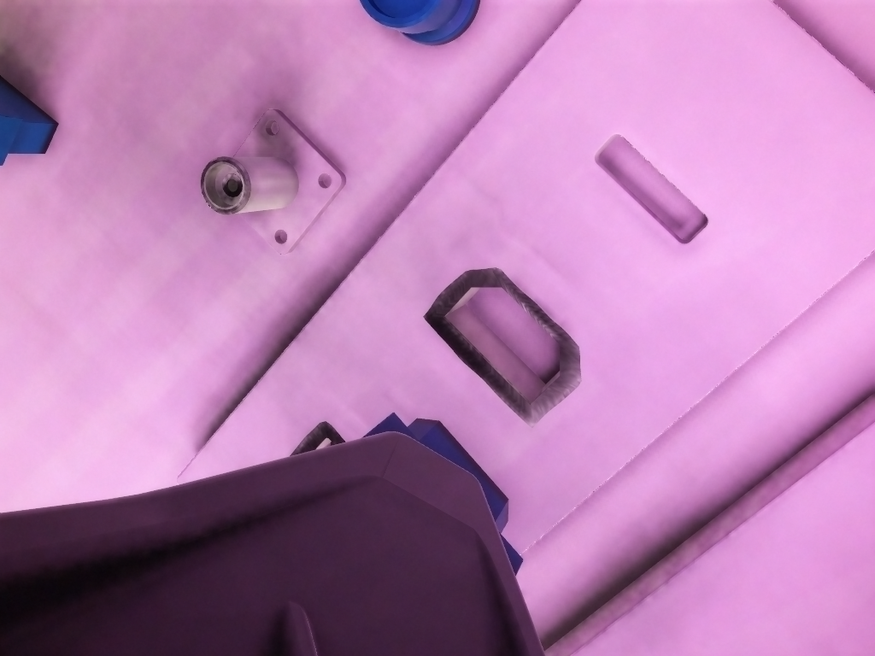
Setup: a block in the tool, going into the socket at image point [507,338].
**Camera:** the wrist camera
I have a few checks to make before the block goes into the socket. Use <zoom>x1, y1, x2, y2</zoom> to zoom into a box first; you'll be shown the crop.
<zoom>190, 170, 650, 630</zoom>
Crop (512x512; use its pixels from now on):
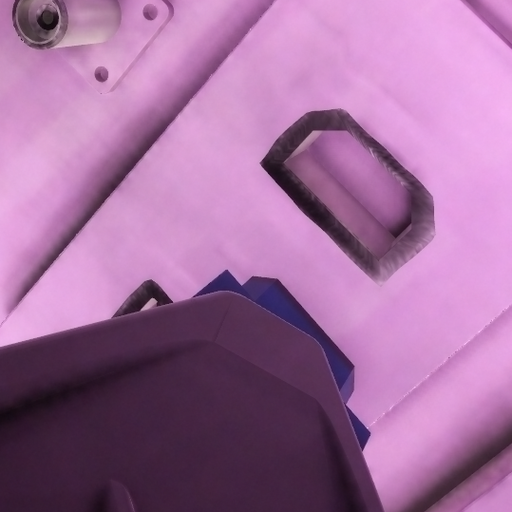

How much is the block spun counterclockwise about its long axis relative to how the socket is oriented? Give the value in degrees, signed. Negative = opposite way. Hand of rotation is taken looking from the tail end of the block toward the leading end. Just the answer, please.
-4

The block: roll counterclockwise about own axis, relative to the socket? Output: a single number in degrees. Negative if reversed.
-4

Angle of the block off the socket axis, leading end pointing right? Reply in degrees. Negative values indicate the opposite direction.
1

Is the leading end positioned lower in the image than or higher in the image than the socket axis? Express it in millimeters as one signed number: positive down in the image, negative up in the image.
13

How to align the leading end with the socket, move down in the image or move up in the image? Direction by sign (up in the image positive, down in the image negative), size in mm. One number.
13

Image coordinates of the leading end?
(291, 342)

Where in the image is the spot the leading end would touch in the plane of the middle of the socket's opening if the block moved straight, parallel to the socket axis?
(344, 278)

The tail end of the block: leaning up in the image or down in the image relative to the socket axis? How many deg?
1° down

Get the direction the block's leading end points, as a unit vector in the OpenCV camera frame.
[0.33, -0.21, 0.92]

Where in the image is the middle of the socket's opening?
(353, 187)

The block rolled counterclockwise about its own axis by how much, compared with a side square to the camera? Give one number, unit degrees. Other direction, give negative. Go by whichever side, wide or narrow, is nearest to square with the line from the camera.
-10
